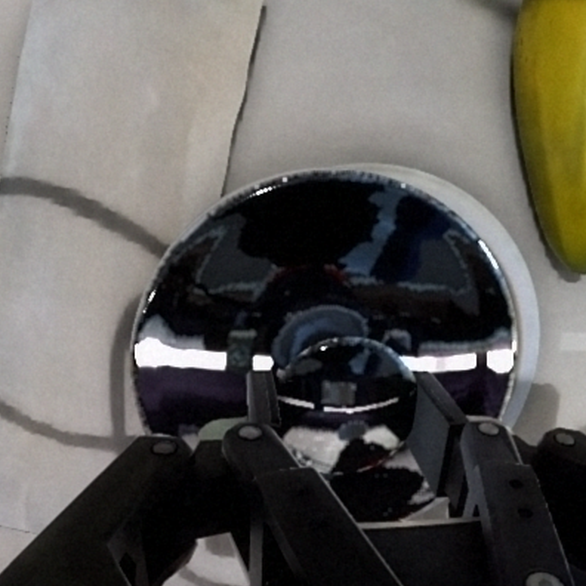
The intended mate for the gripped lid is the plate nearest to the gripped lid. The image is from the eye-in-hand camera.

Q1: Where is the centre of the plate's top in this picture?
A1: (370, 372)
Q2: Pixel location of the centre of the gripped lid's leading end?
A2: (325, 358)
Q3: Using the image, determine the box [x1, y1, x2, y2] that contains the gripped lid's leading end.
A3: [137, 168, 498, 512]
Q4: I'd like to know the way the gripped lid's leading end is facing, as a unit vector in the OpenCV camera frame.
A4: [-0.02, -0.39, 0.92]
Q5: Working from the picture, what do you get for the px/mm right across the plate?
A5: 2.6
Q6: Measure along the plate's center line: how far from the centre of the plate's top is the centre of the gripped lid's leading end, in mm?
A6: 6 mm
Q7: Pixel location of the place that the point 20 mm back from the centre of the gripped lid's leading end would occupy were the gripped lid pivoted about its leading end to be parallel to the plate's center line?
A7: (339, 379)
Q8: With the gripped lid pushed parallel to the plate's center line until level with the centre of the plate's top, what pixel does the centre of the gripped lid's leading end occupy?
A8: (321, 352)
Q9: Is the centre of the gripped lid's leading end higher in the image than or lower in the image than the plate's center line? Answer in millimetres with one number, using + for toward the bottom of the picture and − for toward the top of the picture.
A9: -8
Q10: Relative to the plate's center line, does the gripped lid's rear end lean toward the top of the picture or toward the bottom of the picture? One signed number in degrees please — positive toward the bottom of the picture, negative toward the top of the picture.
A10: 1
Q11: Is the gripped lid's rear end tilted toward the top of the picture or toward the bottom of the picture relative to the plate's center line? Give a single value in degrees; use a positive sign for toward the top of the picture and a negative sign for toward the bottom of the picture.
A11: -1
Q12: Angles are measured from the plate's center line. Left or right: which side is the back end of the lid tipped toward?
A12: Left
